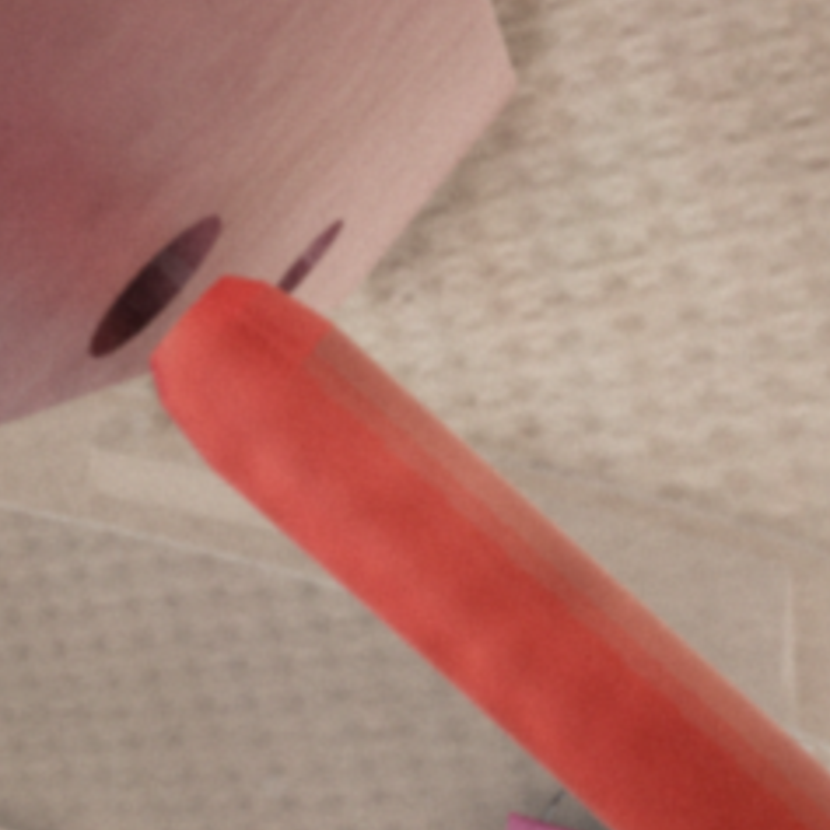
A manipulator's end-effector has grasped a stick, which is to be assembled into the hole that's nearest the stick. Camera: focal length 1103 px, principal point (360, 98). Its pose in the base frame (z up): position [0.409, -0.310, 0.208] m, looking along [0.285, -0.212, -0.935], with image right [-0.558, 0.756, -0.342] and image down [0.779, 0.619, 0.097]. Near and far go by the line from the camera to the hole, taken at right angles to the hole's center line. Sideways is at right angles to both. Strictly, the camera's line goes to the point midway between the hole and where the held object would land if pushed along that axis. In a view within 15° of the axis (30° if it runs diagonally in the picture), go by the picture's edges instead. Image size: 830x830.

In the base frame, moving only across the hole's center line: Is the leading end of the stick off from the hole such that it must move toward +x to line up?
Yes
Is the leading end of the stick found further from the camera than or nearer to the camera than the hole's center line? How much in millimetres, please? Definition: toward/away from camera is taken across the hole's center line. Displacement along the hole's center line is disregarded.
3.5 mm nearer
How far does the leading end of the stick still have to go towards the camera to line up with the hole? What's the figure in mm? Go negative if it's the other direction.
-3.5
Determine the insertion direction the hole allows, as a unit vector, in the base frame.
[0.00, -1.00, 0.00]
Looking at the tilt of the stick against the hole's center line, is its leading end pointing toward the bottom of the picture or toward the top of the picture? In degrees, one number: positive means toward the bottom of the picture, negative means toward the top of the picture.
-1
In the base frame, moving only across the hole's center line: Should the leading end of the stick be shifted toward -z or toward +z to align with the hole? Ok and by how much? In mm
3.1 mm -z
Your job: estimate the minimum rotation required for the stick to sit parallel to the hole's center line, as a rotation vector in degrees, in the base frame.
[6, 0, 4]
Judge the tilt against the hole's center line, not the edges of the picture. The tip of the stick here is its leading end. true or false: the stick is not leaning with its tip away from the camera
true
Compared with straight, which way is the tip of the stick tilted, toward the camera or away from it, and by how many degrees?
Toward the camera, 7°
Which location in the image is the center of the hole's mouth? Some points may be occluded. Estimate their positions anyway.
(158, 286)
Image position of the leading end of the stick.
(188, 316)
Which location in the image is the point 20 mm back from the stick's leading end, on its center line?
(371, 487)
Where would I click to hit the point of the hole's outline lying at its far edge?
(173, 299)
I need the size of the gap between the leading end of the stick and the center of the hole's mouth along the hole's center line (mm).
4.4
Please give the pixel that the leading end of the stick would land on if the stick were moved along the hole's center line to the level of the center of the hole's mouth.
(149, 280)
